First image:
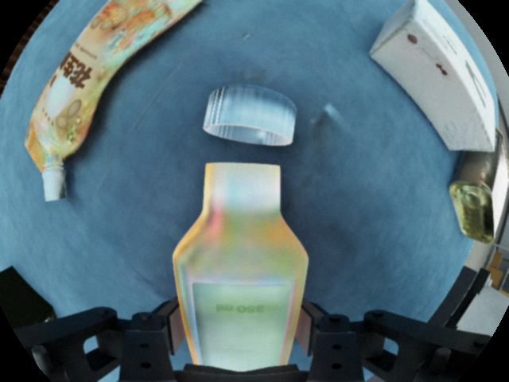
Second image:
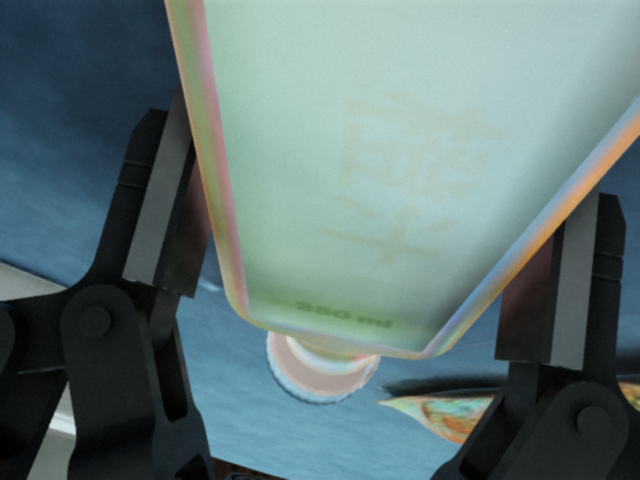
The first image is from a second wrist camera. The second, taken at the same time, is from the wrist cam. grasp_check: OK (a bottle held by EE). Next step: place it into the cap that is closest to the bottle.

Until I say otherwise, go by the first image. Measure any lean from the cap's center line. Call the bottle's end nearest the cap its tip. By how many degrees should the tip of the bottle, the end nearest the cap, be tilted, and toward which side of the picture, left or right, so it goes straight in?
7° to the right
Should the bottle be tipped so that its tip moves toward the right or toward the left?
Its tip should move toward the right.
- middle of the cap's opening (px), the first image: [247, 136]
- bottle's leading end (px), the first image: [242, 164]
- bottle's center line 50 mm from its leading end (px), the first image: [240, 267]
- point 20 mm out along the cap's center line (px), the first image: [240, 179]
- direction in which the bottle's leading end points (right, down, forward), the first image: [0.04, -1.00, -0.09]
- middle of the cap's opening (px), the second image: [326, 337]
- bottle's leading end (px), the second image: [334, 325]
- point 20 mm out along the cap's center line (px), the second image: [339, 317]
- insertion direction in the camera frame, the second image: [-0.19, 0.48, 0.86]
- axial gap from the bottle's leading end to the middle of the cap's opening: 13.2 mm
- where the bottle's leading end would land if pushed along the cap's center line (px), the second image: [326, 338]
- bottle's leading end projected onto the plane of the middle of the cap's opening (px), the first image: [247, 136]
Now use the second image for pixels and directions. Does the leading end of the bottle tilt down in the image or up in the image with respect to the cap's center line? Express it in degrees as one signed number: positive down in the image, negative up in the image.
1
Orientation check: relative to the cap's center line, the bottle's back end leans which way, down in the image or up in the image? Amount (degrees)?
up, 1 degree
